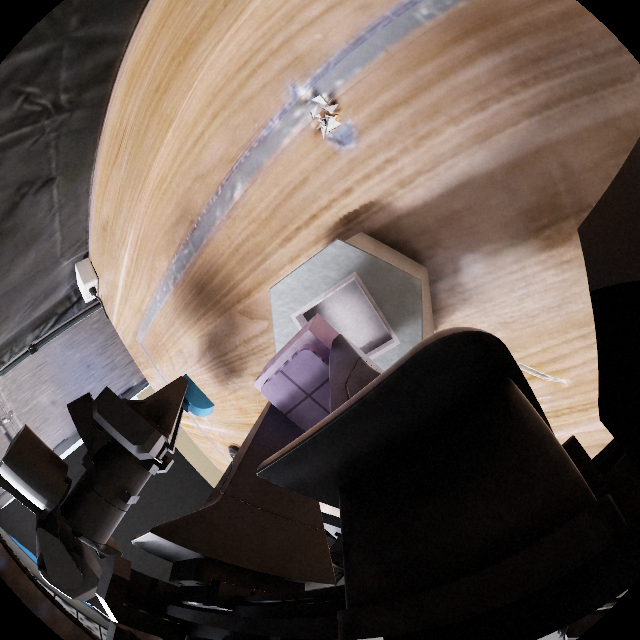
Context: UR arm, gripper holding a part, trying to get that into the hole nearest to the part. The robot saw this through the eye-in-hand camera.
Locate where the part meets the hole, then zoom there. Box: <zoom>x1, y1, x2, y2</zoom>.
<zoom>220, 210, 470, 460</zoom>
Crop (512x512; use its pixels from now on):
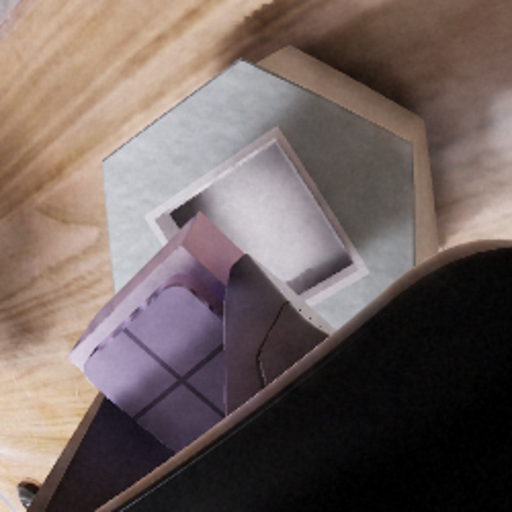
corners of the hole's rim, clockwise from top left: (153, 219), (274, 137), (358, 270), (232, 341)

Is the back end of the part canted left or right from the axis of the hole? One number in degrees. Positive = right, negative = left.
8

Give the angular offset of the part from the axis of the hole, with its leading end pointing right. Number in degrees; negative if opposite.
-8

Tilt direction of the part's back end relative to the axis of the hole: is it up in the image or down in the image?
down

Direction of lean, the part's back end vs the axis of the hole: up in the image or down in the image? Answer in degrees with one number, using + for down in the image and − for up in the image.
8
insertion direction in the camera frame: [0.29, -0.16, 0.94]

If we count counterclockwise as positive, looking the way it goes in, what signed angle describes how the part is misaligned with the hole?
11°

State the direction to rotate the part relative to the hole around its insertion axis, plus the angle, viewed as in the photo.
clockwise, 11°
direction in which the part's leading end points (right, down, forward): [0.14, -0.30, 0.94]

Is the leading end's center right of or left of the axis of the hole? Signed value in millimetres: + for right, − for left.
-6
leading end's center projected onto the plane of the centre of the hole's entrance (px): (226, 292)
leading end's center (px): (203, 316)

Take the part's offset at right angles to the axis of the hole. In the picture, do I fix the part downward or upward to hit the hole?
Fix it upward in the picture.

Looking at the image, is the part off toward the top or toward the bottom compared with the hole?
It's off toward the bottom of the image.
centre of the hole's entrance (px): (253, 243)
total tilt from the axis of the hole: 12 deg
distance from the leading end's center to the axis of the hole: 13 mm
